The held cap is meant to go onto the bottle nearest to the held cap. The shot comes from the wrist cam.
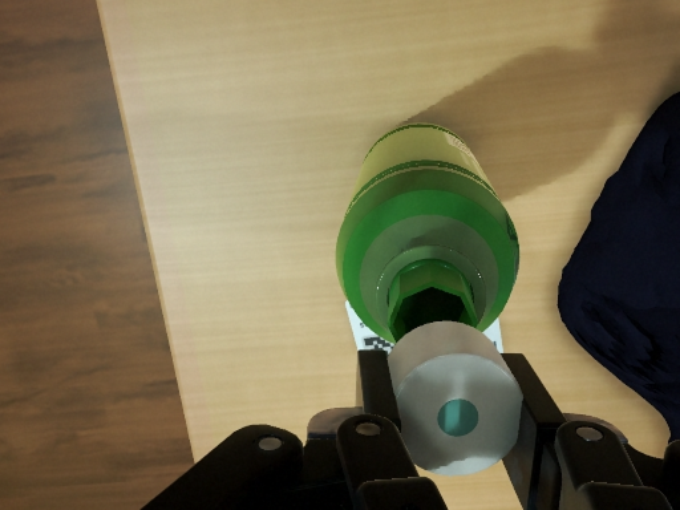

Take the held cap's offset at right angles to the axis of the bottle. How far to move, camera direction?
5.1 mm toward the camera.
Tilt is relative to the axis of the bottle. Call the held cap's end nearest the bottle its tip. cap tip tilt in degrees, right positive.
-6.5
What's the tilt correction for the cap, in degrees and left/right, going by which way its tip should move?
6.5° right
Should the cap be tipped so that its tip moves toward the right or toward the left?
Its tip should move toward the right.
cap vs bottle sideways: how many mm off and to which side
1.2 mm, right
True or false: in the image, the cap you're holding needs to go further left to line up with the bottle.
True
